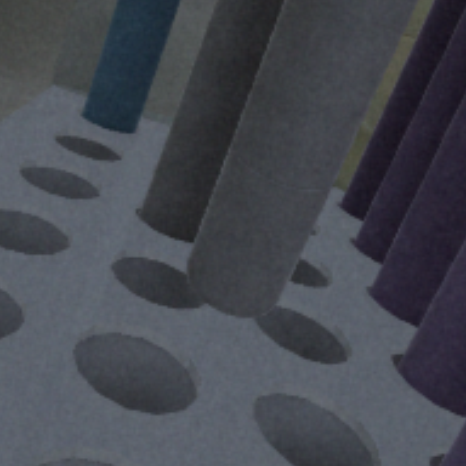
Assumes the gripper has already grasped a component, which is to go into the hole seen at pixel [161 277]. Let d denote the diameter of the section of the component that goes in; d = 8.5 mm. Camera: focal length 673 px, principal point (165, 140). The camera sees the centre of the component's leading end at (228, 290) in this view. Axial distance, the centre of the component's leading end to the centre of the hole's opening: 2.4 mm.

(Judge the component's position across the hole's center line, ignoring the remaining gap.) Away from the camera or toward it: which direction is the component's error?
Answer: Toward the camera.

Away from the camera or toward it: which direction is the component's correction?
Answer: Away from the camera.

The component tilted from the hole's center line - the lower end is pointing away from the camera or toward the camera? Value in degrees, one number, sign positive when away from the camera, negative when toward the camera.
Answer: 8

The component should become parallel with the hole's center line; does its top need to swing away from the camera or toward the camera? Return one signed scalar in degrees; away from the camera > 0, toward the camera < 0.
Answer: 8

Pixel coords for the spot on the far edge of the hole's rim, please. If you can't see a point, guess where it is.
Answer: (171, 256)

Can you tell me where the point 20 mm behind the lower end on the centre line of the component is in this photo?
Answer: (315, 83)

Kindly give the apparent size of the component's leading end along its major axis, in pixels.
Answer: 99 px

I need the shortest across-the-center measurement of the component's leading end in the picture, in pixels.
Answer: 56 px

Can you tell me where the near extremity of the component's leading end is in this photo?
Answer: (220, 319)

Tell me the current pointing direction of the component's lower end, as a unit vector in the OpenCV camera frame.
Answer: [-0.28, 0.87, 0.41]

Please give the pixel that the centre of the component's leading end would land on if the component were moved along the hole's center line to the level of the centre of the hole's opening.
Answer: (219, 313)

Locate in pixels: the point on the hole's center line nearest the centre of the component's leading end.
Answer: (169, 254)

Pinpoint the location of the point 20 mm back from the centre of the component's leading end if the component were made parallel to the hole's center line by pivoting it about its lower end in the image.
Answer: (317, 77)
